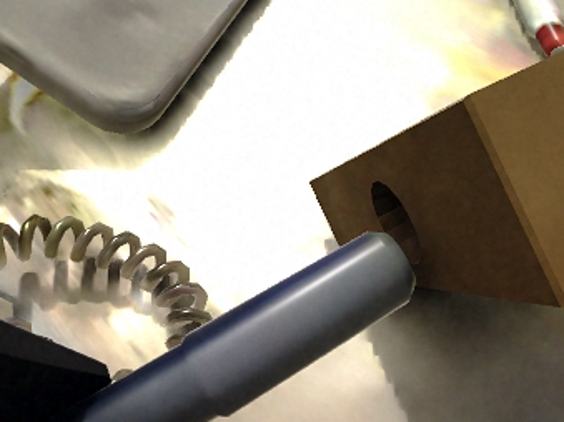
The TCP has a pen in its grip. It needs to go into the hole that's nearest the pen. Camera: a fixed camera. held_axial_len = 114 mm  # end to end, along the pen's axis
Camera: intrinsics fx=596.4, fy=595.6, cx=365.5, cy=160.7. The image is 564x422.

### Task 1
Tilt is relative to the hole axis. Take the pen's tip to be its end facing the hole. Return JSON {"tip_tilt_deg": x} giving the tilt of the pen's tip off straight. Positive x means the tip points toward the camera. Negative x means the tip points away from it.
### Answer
{"tip_tilt_deg": 3.2}
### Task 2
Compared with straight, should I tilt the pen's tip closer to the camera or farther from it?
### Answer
Farther from the camera.
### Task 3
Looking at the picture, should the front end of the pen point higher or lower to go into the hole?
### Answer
lower
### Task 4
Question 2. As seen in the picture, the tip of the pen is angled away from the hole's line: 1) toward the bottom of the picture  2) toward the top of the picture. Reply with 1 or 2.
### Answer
2
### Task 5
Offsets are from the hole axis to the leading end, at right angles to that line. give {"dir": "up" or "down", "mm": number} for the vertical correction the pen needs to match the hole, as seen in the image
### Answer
{"dir": "up", "mm": 5.6}
